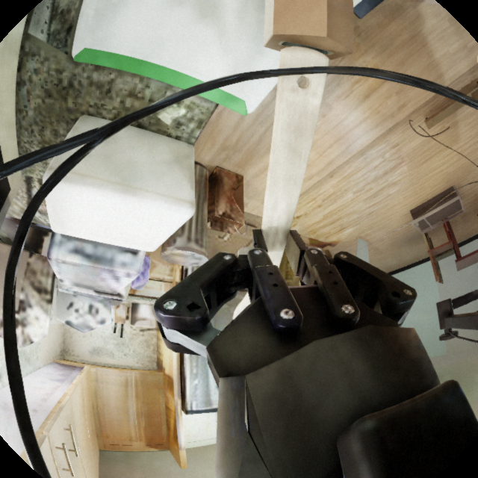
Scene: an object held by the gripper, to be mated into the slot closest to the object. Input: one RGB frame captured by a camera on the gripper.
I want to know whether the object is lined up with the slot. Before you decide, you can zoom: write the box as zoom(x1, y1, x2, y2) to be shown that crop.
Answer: zoom(190, 0, 390, 200)
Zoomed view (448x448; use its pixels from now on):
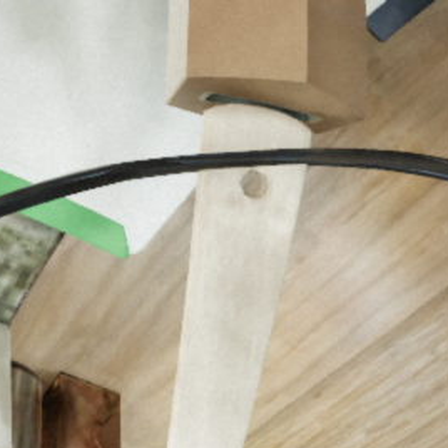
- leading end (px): (261, 107)
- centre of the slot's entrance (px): (262, 107)
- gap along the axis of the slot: 2.0 mm
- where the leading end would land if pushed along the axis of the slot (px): (261, 100)
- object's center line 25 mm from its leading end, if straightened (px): (255, 198)
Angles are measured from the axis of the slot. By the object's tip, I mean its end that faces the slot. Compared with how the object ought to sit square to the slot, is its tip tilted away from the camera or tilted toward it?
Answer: Toward it
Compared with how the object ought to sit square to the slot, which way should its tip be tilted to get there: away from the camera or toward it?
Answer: Away from the camera
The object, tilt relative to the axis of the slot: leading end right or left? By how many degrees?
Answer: 2.9° right
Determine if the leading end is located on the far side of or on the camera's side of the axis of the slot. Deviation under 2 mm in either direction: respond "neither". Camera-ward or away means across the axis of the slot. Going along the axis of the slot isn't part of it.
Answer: camera's side
